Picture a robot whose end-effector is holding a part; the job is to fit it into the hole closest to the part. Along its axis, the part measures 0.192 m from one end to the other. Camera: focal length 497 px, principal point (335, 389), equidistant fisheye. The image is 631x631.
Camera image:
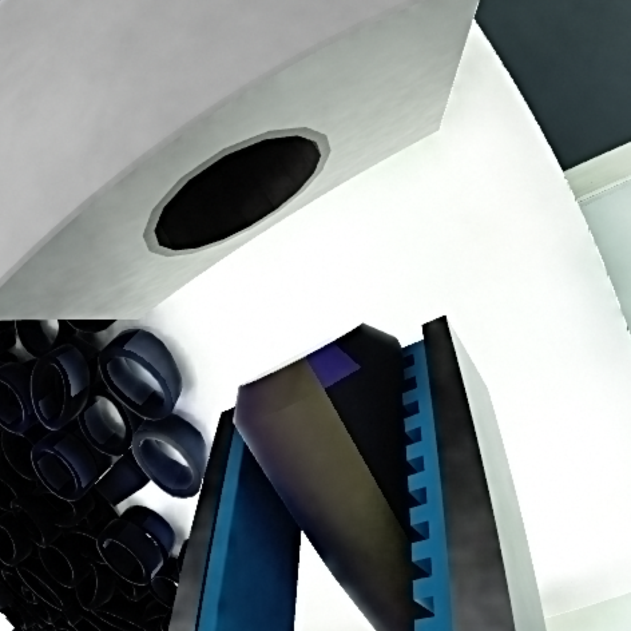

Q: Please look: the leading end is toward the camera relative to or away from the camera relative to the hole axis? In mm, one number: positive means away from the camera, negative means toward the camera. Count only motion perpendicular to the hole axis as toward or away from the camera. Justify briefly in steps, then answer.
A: Leading end at (298, 351), hole at (240, 197)
Gap along the axis ≈ 25.1 mm
Pushed straight in, it lands at (210, 204)
Its miss has a component of 9.3 px toward the camera
Scale that way ≈ 2.38 px/mm
Offset = 9.3 / 2.38 = 3.9 mm
So: -3.9
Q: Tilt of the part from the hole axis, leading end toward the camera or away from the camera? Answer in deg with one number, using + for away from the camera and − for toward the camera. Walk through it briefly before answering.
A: Leading end at (298, 351)
30 mm back along its center line: (396, 525)
If it were straight, that would be at (406, 528)
The difference has a component of 6.3 px away from the camera
At about 2.4 px/mm, that's 6.3 / 2.4 = 2.6 mm
Its rear end leans asin(2.6 / 30) = 5° that way, so its leading end points toward the camera
So: -5
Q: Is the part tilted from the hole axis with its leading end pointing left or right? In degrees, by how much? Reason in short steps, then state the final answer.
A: Leading end at (298, 351)
30 mm back along its center line: (396, 525)
If it were straight, that would be at (406, 528)
The difference has a component of 8.4 px left
At about 6.69 px/mm, that's 8.4 / 6.69 = 1.3 mm
Its rear end leans asin(1.3 / 30) = 2° that way, so its leading end points right
So: 2° right
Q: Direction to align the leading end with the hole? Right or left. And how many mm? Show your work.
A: Leading end at (298, 351), hole at (240, 197)
Gap along the axis ≈ 25.1 mm
Pushed straight in, it lands at (210, 204)
Its miss has a component of 29.5 px left
Scale that way ≈ 6.75 px/mm
Offset = 29.5 / 6.75 = 4.4 mm
So: 4.4 mm right
